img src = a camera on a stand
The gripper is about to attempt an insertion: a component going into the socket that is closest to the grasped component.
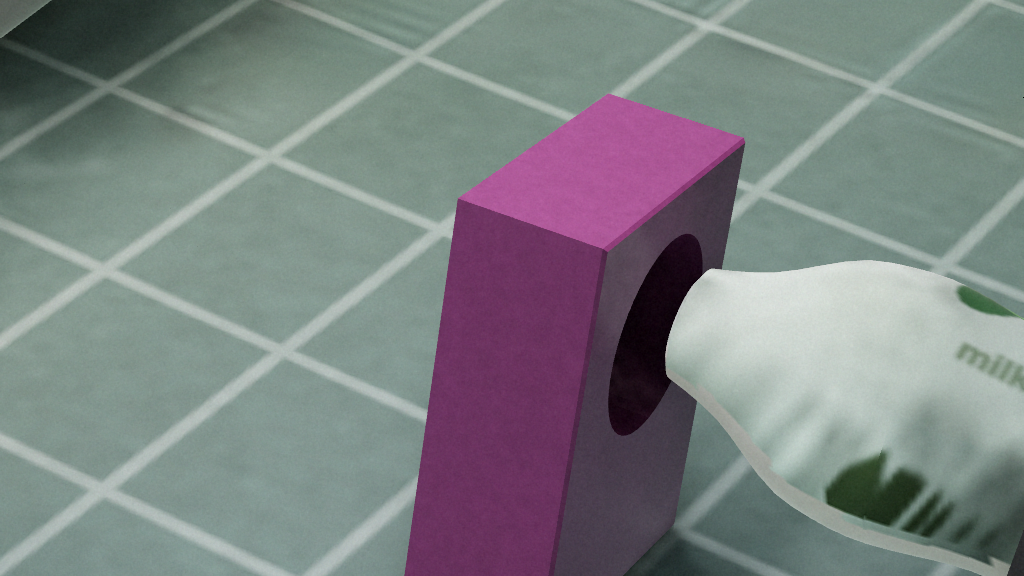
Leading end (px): (687, 321)
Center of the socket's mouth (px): (656, 335)
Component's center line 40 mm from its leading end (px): (943, 426)
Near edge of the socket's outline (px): (624, 324)
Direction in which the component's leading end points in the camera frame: [-0.88, -0.36, 0.31]
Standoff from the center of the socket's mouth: 6.1 mm
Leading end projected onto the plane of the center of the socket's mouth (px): (649, 308)

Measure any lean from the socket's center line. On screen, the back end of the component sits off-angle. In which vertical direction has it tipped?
Down

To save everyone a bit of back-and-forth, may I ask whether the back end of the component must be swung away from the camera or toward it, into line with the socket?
Toward

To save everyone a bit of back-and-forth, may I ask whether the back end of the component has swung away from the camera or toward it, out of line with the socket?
Away

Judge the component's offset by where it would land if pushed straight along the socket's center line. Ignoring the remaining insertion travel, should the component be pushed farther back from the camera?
Yes.

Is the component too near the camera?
Yes

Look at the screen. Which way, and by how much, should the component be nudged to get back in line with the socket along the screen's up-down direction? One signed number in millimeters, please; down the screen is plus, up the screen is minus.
+3.3 mm
